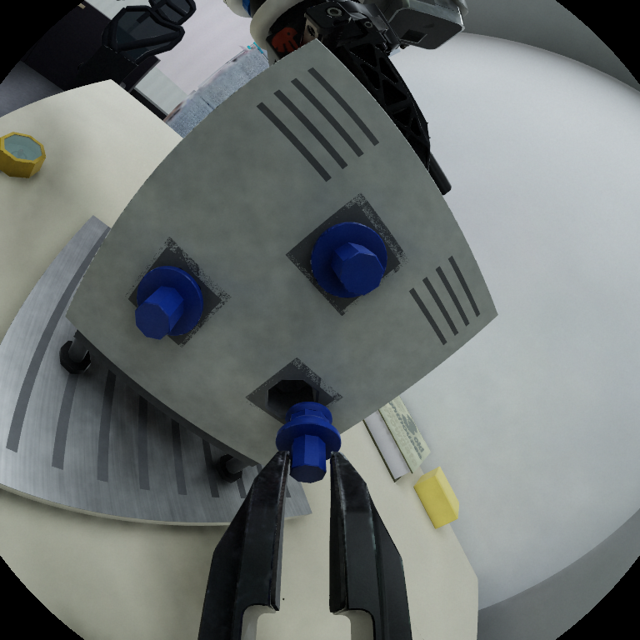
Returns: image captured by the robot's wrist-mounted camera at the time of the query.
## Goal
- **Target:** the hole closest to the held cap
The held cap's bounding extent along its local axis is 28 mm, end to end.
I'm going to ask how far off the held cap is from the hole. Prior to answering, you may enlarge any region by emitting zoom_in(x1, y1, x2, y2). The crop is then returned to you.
zoom_in(220, 310, 400, 490)
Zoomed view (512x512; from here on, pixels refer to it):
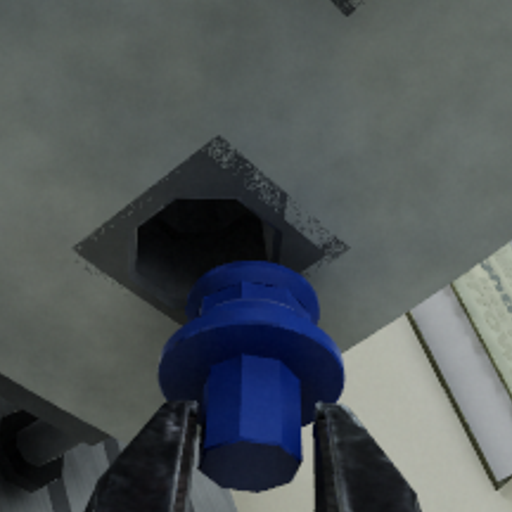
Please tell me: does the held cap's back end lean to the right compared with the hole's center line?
No
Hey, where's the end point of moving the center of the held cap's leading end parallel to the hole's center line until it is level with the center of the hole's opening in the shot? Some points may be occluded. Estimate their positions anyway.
(250, 282)
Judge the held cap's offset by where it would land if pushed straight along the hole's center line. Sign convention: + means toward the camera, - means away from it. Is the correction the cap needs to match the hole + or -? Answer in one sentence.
The correction is +.
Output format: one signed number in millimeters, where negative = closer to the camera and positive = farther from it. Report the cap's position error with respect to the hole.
6.0
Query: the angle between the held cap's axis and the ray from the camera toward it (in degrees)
44°
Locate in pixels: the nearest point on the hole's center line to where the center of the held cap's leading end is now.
(204, 272)
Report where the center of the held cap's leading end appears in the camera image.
(252, 299)
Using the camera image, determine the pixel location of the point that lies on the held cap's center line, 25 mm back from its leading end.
(250, 447)
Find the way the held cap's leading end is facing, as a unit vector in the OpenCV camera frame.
[-0.02, -0.41, 0.91]
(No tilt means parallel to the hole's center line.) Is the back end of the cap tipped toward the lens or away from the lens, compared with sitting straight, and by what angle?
Toward the lens, 2°
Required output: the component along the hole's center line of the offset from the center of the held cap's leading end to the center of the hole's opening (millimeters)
3.3 mm
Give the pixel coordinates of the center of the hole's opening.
(203, 255)
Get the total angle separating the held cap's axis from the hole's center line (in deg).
7°
